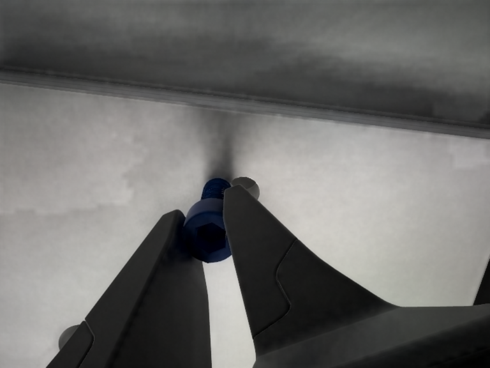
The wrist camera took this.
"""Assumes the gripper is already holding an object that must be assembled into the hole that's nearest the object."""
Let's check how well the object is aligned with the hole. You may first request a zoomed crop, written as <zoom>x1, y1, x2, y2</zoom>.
<zoom>160, 130, 300, 270</zoom>
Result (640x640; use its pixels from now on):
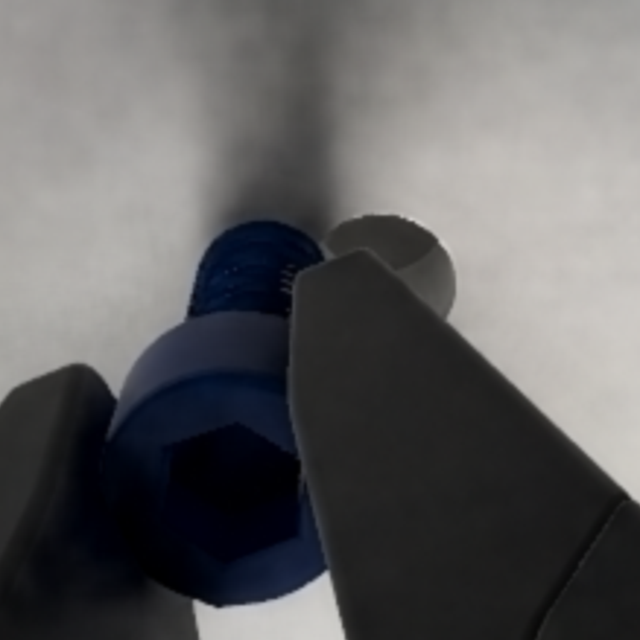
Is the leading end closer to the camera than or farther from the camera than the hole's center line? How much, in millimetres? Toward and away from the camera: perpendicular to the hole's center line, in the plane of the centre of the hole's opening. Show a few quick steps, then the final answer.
Leading end at (264, 279), hole at (380, 285)
Gap along the axis ≈ 0.5 mm
Pushed straight in, it lands at (264, 276)
Its miss has a component of 0.7 px closer to the camera
Scale that way ≈ 15.31 px/mm
Offset = 0.7 / 15.31 = 0.0 mm
So: 0.0 mm
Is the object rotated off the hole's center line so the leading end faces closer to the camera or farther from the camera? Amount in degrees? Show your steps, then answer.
If it were straight, the object would be seen about 22° from end-on
It's seen about 21° from end-on
Its rear end leans 22 - 21 = 1° closer to the camera, so its leading end points farther from the camera
So: 1° farther
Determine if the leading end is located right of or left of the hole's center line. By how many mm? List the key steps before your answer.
Leading end at (264, 279), hole at (380, 285)
Gap along the axis ≈ 0.5 mm
Pushed straight in, it lands at (264, 276)
Its miss has a component of 115.9 px left
Scale that way ≈ 16.52 px/mm
Offset = 115.9 / 16.52 = 7.0 mm
So: 7.0 mm left
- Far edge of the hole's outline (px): (374, 353)
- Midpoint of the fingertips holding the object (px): (220, 402)
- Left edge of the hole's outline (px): (305, 280)
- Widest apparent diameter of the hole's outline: 148 px
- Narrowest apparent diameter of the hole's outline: 137 px
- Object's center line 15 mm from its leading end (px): (248, 379)
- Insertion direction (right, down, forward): [0.00, -0.35, 0.94]
